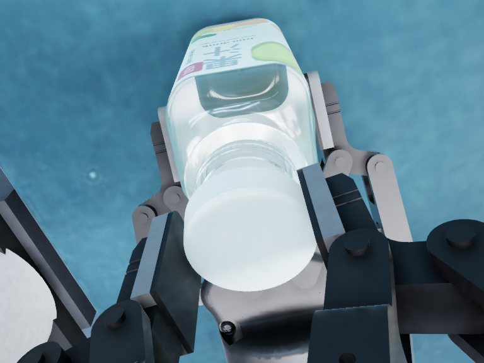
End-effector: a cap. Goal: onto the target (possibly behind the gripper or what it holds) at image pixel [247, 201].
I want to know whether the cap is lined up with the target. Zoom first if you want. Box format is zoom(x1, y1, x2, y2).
zoom(130, 100, 340, 310)
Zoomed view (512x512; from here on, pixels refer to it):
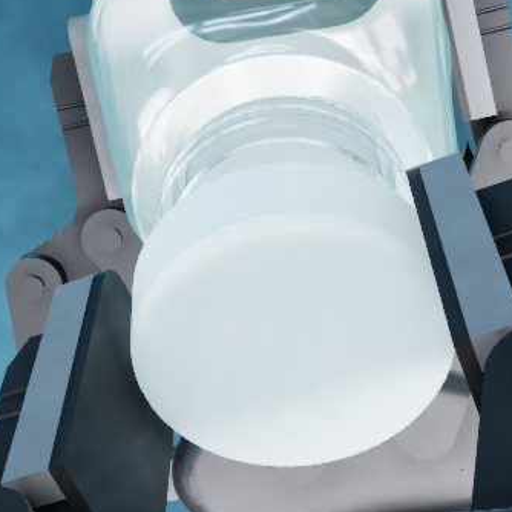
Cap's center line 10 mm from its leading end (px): (294, 346)
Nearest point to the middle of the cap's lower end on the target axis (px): (289, 291)
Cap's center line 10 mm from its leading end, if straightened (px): (291, 339)
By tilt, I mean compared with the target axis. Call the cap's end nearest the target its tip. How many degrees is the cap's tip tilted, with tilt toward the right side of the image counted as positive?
-1.8°
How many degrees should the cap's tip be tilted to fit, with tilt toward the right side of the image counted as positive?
1.8°
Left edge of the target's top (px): (166, 252)
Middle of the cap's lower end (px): (288, 293)
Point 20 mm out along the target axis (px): (291, 331)
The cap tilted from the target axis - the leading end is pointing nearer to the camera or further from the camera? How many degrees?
Nearer, 5.9°
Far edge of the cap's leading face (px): (294, 406)
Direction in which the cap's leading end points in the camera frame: [-0.05, -0.55, 0.83]
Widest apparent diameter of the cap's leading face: 311 px
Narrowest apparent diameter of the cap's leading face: 244 px
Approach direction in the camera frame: [-0.01, -0.47, 0.88]
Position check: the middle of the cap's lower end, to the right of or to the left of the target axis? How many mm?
Left, 0.1 mm
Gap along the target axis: 11.4 mm
